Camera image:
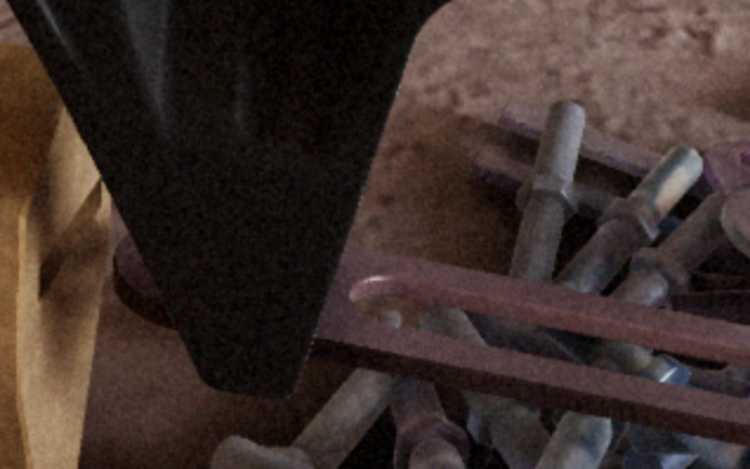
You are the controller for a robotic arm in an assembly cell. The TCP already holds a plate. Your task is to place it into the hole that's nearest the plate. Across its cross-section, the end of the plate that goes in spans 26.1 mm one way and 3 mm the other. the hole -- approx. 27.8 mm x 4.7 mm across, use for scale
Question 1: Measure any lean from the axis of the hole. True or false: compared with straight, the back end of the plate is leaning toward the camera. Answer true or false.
false
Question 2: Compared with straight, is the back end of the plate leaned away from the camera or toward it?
Away from the camera
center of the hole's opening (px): (72, 234)
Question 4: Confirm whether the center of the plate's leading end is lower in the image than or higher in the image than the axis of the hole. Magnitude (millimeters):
1.5 mm lower
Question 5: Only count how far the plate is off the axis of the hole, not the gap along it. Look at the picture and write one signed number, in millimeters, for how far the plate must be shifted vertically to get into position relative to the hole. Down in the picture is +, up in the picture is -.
-1.5 mm
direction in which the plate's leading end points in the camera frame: [-0.98, -0.20, -0.05]
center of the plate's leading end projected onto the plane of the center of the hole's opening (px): (73, 246)
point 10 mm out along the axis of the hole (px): (152, 248)
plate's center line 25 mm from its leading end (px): (313, 294)
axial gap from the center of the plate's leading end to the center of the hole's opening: 5.4 mm
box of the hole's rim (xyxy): [38, 173, 102, 303]
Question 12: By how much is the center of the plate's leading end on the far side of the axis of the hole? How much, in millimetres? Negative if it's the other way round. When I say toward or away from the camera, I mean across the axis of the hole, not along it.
1.4
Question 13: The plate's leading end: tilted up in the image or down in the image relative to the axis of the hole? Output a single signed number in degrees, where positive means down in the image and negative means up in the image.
-1
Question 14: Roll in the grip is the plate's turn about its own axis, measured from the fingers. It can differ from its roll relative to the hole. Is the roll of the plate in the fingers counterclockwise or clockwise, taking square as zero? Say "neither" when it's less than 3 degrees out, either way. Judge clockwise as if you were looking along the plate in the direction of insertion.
neither
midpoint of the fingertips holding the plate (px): (265, 320)
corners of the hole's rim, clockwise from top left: (102, 173), (101, 205), (38, 303), (39, 267)
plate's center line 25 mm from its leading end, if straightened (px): (314, 289)
